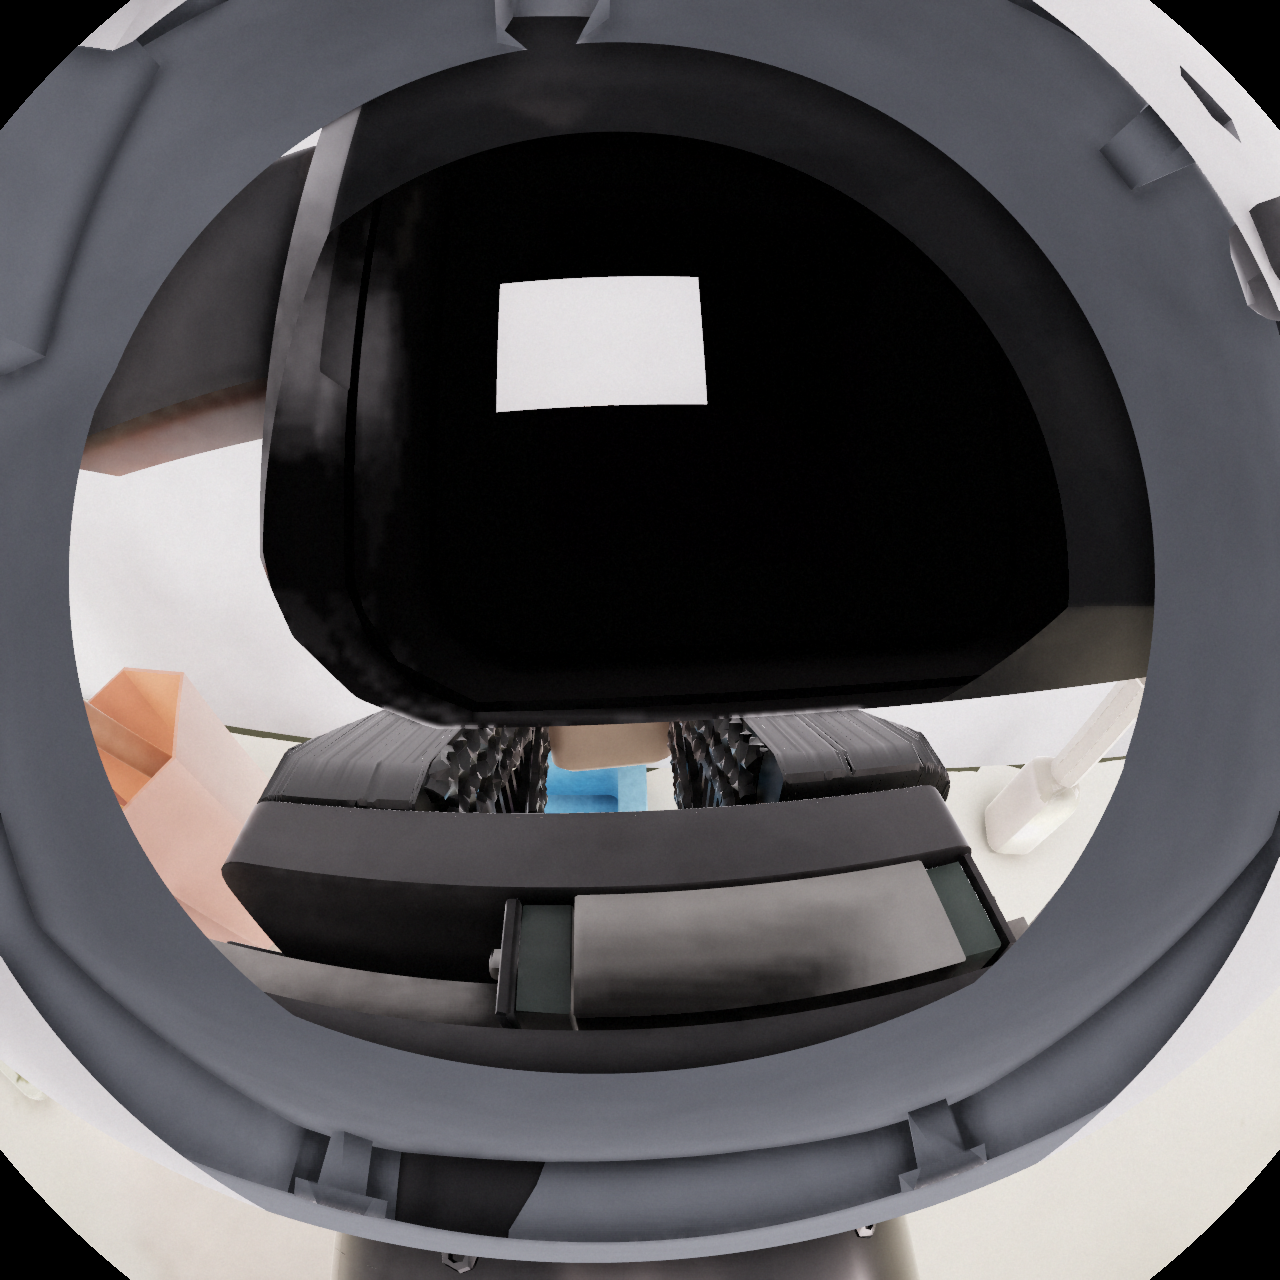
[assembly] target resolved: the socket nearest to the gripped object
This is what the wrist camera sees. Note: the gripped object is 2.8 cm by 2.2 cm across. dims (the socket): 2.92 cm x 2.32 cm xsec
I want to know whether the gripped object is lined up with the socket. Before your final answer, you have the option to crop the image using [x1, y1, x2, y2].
[430, 550, 790, 910]
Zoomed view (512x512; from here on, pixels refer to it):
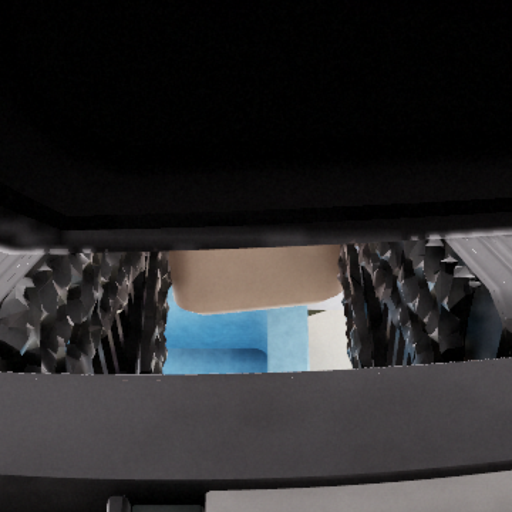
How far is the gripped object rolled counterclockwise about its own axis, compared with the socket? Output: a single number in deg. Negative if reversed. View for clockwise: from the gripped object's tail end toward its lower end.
6.9
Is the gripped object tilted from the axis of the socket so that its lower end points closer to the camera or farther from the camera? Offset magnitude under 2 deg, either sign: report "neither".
Closer
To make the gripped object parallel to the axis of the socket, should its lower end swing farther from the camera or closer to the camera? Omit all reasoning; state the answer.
Farther
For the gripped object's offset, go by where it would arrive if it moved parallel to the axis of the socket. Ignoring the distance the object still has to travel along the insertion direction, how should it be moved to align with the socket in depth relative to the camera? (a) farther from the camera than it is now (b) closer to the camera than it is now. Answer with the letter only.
a
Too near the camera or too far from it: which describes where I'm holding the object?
Too near the camera.
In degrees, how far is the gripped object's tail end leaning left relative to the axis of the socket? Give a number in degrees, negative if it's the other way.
-1.5
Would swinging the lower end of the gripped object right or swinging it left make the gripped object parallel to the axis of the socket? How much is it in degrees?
Right, 1.5 deg
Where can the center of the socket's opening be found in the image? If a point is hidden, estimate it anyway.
[195, 349]
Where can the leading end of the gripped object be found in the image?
[256, 270]
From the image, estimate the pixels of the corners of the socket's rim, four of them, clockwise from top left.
[130, 301], [267, 301], [267, 401], [119, 399]
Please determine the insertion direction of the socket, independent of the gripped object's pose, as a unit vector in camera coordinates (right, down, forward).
[0.00, 0.70, 0.71]
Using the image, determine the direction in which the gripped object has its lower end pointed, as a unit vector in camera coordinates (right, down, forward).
[0.01, 0.83, 0.55]
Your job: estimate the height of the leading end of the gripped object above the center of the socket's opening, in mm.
30.7 mm
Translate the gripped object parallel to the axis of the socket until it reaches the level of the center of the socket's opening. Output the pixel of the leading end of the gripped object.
[262, 355]
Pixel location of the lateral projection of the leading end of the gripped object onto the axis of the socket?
[177, 263]
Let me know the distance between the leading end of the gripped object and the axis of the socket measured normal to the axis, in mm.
13.7 mm
